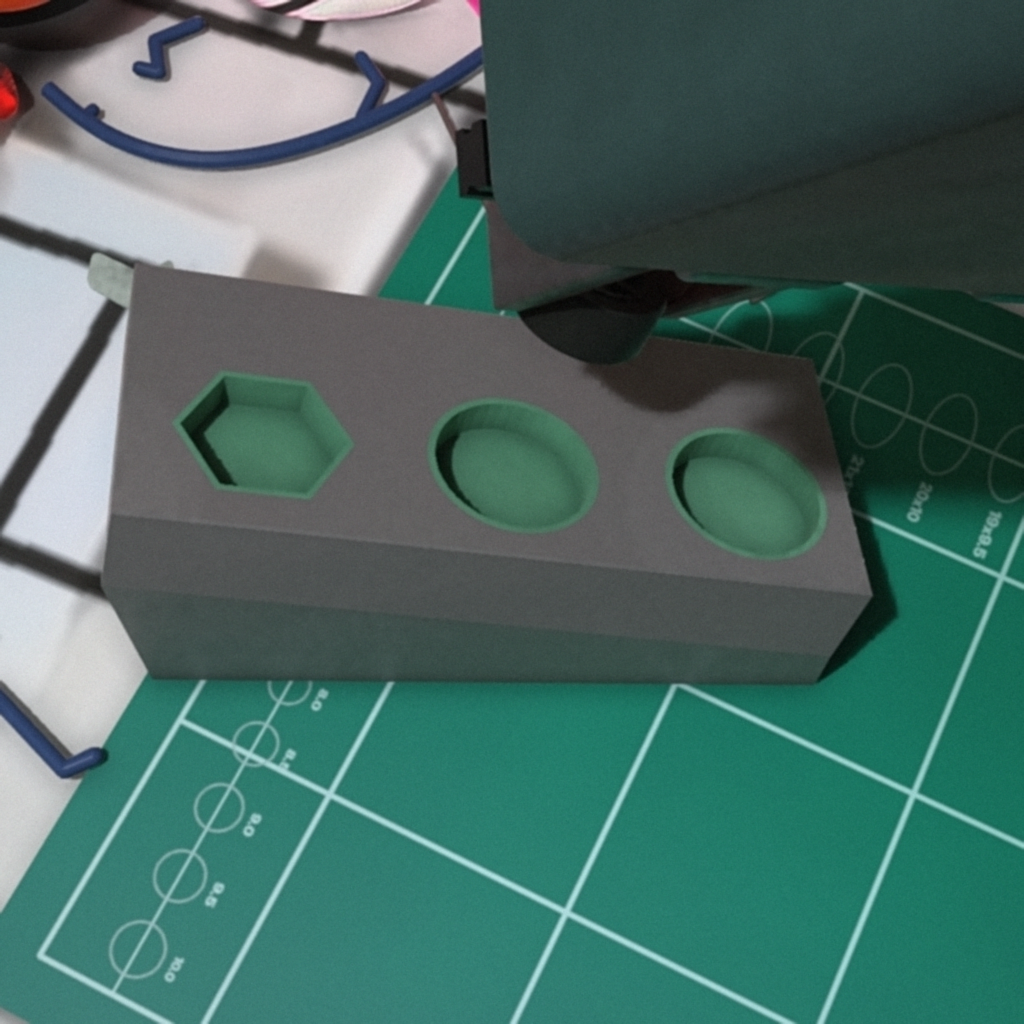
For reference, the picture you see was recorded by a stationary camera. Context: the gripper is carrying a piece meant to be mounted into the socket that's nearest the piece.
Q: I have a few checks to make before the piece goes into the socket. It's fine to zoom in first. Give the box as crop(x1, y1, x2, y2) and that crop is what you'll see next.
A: crop(280, 170, 760, 650)
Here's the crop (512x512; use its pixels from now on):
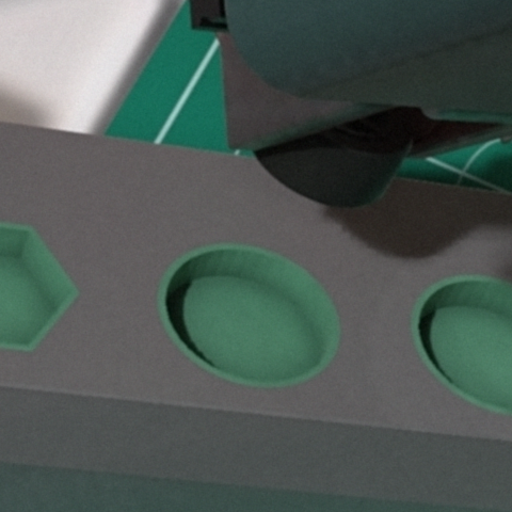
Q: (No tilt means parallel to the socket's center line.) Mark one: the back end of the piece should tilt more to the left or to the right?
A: left
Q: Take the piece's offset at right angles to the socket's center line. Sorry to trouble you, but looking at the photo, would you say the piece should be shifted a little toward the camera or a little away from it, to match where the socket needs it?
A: toward
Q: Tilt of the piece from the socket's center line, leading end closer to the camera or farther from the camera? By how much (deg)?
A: 10° closer
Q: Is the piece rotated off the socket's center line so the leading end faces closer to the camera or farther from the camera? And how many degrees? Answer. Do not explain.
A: 10° closer
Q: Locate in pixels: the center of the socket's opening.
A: (249,313)
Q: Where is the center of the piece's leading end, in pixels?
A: (314,159)
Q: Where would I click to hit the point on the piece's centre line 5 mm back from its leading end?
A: (328,134)
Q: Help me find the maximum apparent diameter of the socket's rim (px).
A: 173
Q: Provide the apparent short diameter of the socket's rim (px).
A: 123
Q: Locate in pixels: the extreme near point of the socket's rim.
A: (225,372)
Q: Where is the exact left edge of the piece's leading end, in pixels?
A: (245,123)
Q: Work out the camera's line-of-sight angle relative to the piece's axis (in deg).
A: 59
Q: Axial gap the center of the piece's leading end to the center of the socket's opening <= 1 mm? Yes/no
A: no
